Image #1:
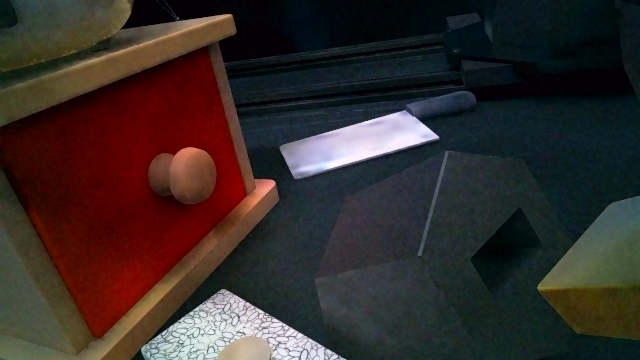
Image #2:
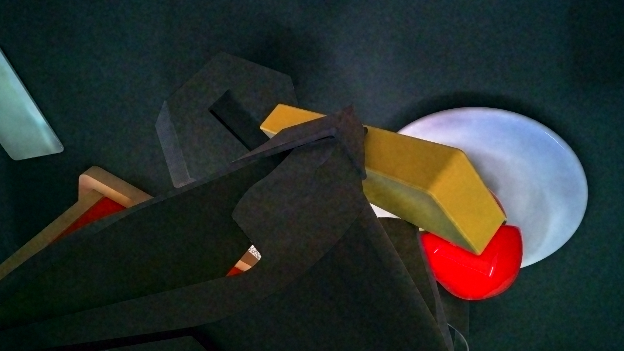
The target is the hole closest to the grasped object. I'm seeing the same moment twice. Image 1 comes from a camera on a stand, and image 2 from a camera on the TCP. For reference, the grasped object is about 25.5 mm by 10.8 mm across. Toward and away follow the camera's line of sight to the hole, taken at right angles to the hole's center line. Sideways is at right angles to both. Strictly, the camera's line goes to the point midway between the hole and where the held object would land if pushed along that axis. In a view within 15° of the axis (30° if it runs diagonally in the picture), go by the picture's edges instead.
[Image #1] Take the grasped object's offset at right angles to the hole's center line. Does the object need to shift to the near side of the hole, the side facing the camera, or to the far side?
far
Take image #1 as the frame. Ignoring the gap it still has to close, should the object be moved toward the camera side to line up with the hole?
No
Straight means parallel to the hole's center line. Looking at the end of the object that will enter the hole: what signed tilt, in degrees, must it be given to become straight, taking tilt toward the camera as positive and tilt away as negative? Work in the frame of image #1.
21°
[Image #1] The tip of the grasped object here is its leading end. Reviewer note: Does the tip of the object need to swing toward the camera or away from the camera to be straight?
The tip needs to swing 21° toward the camera.
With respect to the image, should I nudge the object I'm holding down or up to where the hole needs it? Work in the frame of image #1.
up
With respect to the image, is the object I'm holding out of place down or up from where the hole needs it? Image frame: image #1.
down
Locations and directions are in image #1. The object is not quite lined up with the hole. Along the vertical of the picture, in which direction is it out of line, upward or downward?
Downward
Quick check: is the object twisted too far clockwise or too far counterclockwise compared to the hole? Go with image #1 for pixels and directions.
counterclockwise
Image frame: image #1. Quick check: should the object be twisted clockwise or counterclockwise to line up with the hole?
clockwise
